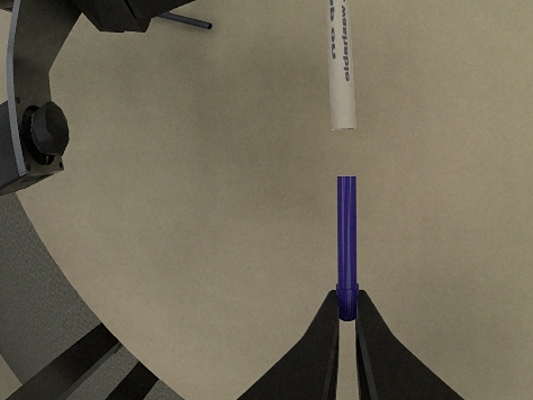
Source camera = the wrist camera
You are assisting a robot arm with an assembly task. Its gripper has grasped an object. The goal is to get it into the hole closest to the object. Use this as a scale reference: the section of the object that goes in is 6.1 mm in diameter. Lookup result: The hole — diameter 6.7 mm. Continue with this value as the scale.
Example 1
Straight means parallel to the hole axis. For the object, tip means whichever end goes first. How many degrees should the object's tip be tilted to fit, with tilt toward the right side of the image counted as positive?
-2°
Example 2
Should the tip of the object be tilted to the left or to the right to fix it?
The tip should be tilted to the left.
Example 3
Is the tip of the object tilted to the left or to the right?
The tip is tilted to the right.
